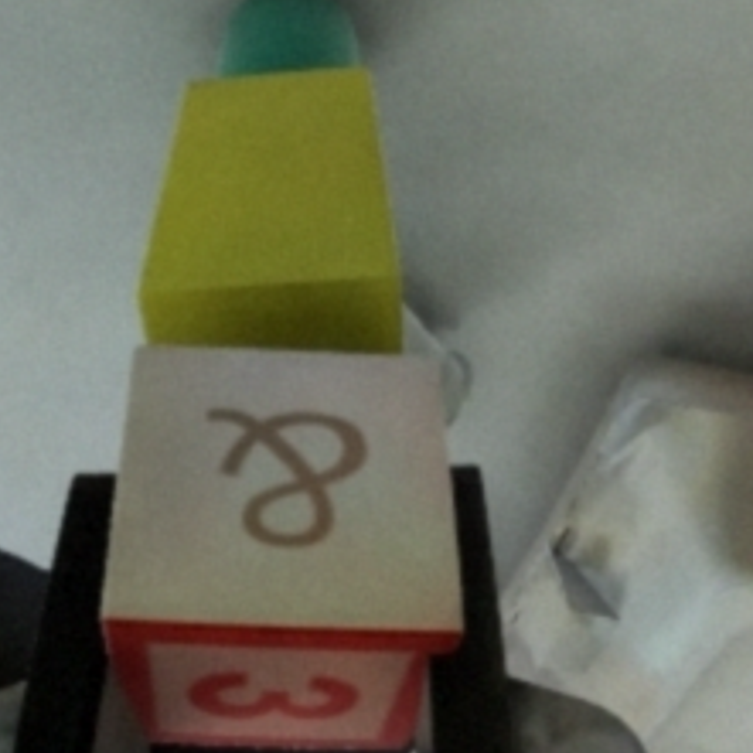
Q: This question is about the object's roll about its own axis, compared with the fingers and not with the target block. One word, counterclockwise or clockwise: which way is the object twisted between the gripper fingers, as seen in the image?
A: clockwise

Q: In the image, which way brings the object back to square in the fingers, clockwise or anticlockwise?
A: anticlockwise

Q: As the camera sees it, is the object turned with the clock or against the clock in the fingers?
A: with

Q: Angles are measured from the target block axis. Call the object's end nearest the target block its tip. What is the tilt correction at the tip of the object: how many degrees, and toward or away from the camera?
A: 12.4° away from the camera

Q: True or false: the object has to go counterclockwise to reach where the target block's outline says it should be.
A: True.
